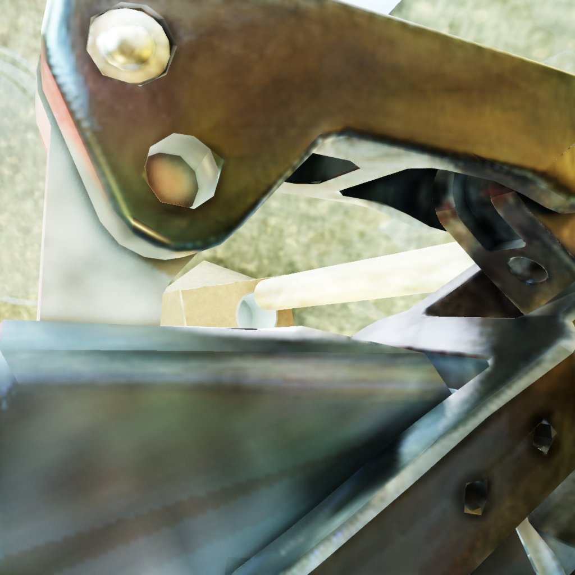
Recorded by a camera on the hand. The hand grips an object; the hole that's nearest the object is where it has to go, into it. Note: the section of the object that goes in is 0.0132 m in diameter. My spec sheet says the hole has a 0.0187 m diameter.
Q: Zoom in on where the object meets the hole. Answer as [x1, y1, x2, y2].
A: [200, 230, 360, 390]
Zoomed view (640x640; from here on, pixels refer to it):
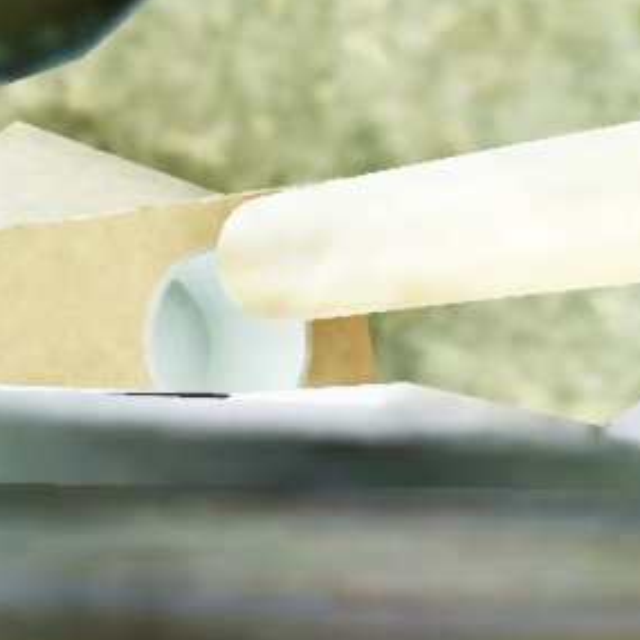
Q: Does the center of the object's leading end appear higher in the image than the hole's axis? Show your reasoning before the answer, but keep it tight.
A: Leading end at [265, 261], hole at [229, 339]
Gap along the axis ≈ 4.9 mm
Pushed straight in, it lands at [241, 265]
Its miss has a component of 71.8 px up in the image
Scale that way ≈ 9.59 px/mm
Offset = 71.8 / 9.59 = 7.5 mm
So: yes
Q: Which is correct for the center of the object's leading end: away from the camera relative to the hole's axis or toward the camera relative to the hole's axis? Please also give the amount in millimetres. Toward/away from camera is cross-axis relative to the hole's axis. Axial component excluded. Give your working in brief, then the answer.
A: Leading end at [265, 261], hole at [229, 339]
Gap along the axis ≈ 4.9 mm
Pushed straight in, it lands at [241, 265]
Its miss has a component of 21.5 px away from the camera
Scale that way ≈ 8.26 px/mm
Offset = 21.5 / 8.26 = 2.6 mm
So: away, 2.6 mm
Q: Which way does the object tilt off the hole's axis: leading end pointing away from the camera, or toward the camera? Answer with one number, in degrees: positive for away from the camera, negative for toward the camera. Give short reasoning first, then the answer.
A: If it were straight, the object would be seen about 32° from end-on
It's seen about 30° from end-on
Its tail end leans 32 - 30 = 2° toward the camera, so its leading end points away from the camera
So: 2
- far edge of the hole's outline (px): [304, 328]
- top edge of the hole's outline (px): [217, 249]
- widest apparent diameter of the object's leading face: 127 px
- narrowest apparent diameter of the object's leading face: 109 px
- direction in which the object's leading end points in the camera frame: [-0.52, 0.09, 0.85]
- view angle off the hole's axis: 30 degrees
